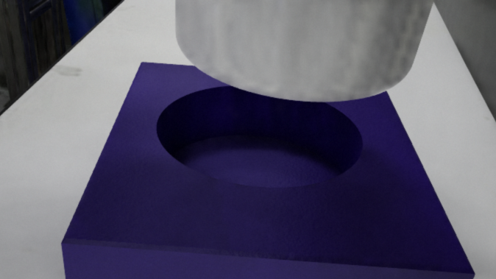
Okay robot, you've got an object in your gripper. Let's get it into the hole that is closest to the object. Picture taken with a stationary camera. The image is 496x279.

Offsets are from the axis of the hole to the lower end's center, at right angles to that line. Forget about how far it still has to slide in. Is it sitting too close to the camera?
Yes
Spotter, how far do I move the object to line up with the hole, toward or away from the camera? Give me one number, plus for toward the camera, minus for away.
-11.7 mm
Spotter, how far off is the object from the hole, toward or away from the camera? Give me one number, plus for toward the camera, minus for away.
+11.7 mm
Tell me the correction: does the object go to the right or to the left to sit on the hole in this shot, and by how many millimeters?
To the left, 6.6 millimeters
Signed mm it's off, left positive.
-6.6 mm
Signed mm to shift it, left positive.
6.6 mm
